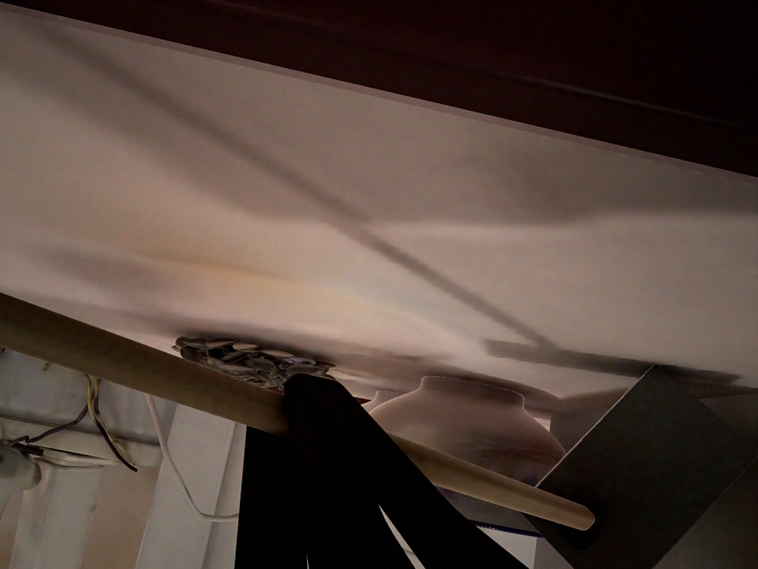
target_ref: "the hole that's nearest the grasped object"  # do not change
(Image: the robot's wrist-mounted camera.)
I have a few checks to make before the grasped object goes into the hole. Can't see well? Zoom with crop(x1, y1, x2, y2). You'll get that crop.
crop(520, 440, 630, 550)
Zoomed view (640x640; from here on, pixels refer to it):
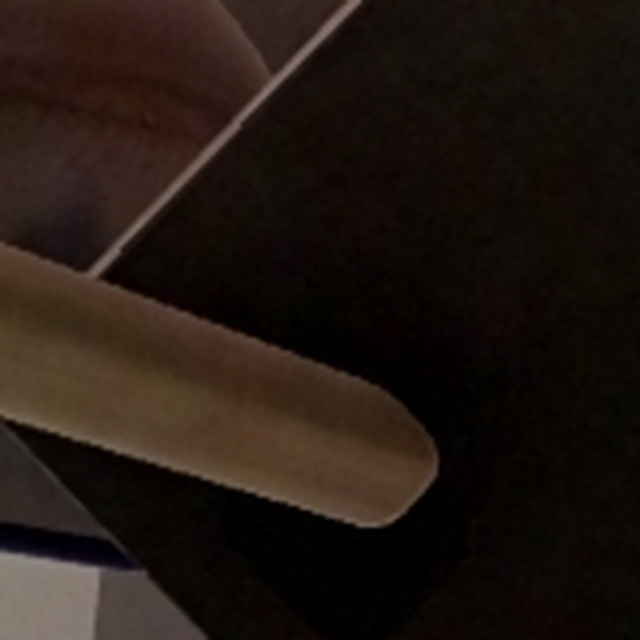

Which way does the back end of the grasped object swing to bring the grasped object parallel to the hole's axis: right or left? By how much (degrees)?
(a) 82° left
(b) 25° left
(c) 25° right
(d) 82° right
c
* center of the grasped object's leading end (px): (381, 459)

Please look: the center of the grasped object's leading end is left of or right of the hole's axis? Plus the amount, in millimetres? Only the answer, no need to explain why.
2 mm right

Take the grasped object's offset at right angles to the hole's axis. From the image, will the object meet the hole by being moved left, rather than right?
Yes
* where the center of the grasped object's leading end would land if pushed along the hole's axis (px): (377, 457)
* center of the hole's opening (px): (346, 517)

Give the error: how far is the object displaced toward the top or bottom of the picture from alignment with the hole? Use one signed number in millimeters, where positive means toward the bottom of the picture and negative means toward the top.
-3 mm

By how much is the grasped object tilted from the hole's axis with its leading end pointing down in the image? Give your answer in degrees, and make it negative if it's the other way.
9

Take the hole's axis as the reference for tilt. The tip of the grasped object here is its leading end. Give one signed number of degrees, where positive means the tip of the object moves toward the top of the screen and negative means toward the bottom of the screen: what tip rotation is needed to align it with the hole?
9
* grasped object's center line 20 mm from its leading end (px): (239, 410)
